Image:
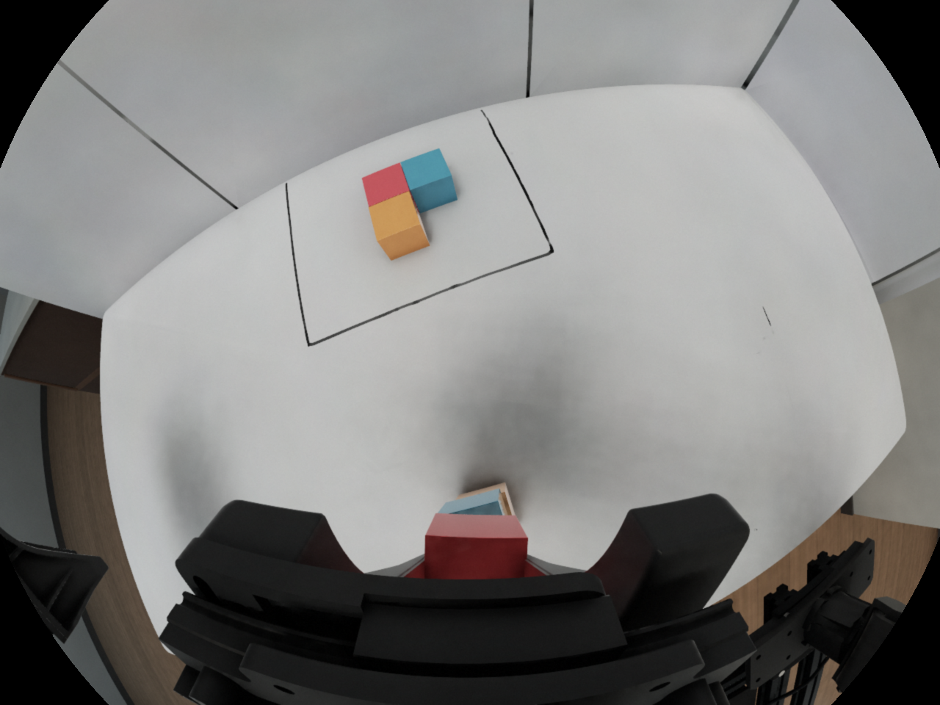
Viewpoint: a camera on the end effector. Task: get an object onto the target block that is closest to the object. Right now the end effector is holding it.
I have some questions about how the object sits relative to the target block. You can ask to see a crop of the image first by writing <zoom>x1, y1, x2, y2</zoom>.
<zoom>380, 460, 540, 620</zoom>
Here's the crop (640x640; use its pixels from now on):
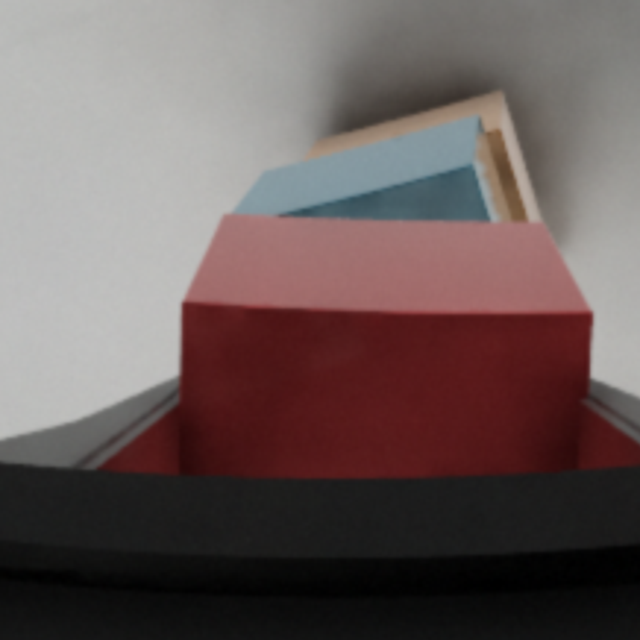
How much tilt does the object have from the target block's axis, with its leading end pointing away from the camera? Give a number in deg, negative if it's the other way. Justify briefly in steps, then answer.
Leading end at [378, 366]
30 mm back along its center line: [380, 456]
If it were straight, that would be at [351, 464]
The difference has a component of 14.2 px toward the camera
At about 8.08 px/mm, that's 14.2 / 8.08 = 1.8 mm
Its rear end leans asin(1.8 / 30) = 3° that way, so its leading end points away from the camera
Answer: +3
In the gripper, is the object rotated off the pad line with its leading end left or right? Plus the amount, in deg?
0°
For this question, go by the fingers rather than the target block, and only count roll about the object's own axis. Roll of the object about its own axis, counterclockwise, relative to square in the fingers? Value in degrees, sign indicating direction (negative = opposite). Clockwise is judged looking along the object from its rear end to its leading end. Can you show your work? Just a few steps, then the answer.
Across its leading end, its midline runs from [219, 359] to [537, 367]
Square in the fingers, that would run from [219, 365] to [537, 361]
So it's rolled about 2° clockwise
Answer: -2
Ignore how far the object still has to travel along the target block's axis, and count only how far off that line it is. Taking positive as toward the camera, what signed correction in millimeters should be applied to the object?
-6.0 mm
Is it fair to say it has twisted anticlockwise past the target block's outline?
No
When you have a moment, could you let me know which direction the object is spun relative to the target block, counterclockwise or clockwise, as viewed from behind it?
Clockwise
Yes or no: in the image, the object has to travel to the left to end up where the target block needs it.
Yes
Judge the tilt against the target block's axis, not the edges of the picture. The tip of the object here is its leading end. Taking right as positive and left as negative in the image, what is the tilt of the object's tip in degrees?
-5°
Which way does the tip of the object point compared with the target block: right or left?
Left
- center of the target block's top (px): [381, 317]
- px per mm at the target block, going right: 6.7
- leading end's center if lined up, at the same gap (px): [356, 403]
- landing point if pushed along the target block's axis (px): [400, 285]
